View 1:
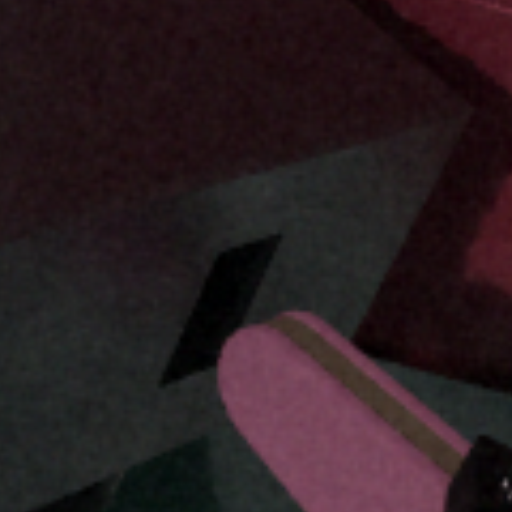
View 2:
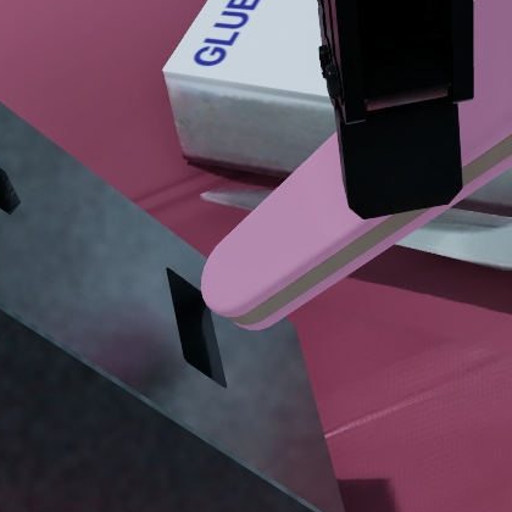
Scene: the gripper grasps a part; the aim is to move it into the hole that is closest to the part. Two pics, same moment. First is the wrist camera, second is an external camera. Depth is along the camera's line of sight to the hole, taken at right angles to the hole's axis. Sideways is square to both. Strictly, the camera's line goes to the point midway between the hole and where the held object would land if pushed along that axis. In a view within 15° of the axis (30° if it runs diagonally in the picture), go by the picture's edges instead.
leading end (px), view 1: [246, 339]
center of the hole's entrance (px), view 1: [220, 310]
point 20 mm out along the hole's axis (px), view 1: [322, 412]
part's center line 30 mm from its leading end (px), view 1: [398, 498]
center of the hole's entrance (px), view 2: [196, 327]
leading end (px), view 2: [217, 306]
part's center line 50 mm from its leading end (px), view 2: [433, 134]
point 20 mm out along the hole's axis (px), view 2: [281, 268]
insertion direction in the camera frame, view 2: [-0.72, 0.49, 0.49]
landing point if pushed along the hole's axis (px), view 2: [192, 323]
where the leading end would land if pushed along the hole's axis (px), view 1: [216, 310]
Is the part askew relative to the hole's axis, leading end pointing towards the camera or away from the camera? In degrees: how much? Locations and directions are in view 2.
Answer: away, 1°
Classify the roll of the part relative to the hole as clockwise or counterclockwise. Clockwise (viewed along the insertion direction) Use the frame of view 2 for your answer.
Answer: counterclockwise
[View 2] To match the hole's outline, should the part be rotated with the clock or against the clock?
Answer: with
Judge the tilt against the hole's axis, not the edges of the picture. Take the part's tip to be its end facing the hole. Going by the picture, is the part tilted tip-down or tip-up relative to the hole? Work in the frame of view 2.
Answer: tip-down
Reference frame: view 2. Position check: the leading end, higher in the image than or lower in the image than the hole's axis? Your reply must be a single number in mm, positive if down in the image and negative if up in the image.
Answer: -1.0
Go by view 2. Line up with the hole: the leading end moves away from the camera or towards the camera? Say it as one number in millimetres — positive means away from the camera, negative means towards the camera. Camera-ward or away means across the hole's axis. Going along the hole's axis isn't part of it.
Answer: 0.3
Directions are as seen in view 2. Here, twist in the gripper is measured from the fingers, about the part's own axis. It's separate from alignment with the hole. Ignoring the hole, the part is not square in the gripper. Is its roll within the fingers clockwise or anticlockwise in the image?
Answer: Anticlockwise
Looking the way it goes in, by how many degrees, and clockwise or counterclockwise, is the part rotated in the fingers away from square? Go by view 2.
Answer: It's rotated 17° counterclockwise away from square.
